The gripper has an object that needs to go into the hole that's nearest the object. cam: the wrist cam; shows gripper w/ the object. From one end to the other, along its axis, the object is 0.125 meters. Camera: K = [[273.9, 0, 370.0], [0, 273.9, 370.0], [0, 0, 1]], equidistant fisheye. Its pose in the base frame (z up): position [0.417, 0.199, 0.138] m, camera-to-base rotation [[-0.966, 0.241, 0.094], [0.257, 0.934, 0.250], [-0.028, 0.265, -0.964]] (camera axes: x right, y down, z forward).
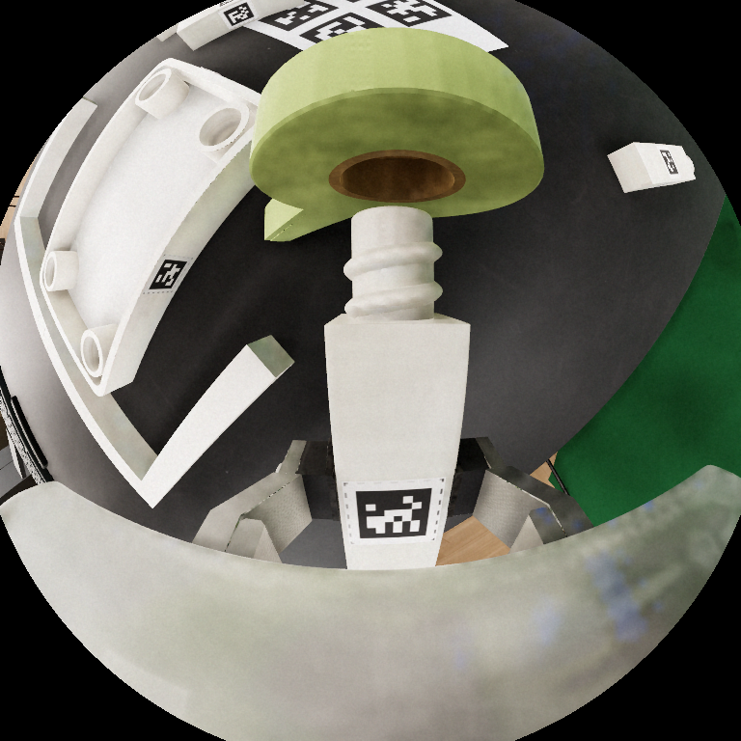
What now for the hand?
It's lined up and straight, so guide it straight in.
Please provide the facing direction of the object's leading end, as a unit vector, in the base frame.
[-0.24, -0.97, 0.01]
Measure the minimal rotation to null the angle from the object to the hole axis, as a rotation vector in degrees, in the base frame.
[1, 0, -1]
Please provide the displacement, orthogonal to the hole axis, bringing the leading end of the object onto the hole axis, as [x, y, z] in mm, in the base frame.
[-1.5, 0.4, 0.3]
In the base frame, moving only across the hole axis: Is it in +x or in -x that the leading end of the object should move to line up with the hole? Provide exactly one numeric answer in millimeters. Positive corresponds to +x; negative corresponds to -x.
-1.5
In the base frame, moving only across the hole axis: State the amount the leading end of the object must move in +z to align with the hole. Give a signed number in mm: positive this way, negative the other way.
0.3
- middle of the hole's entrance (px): (397, 181)
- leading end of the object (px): (391, 216)
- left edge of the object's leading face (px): (351, 218)
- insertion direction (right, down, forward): [-0.01, -0.96, -0.27]
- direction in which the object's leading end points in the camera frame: [-0.02, -0.96, -0.28]
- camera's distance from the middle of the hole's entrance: 7.5 cm
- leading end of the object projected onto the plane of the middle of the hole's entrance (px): (391, 182)
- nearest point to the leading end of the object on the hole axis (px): (398, 216)
